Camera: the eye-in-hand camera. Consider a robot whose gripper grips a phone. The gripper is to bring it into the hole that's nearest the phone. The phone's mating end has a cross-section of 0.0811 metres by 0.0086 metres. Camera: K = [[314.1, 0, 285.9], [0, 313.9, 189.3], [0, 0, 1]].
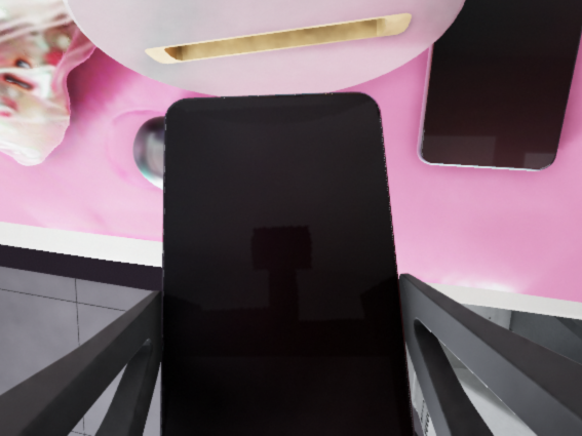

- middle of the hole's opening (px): x=271, y=41
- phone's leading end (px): x=273, y=97
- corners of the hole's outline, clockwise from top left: x=161, y=48, x=388, y=17, x=384, y=34, x=176, y=61
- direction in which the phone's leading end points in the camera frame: [-0.05, -0.99, 0.16]
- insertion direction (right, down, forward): [-0.04, -1.00, 0.05]
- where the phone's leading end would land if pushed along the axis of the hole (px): x=271, y=45
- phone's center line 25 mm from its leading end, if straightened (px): x=276, y=161

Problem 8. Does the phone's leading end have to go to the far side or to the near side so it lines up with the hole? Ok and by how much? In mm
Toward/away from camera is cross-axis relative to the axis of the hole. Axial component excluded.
3.0 mm to the near side

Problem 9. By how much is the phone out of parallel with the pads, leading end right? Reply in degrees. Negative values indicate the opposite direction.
-1

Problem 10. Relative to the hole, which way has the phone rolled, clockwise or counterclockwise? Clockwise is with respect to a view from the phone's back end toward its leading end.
clockwise

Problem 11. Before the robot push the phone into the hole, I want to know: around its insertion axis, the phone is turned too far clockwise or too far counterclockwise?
Too far clockwise

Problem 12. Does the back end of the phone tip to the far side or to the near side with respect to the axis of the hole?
near side

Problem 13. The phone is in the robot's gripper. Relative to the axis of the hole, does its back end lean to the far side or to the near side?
near side
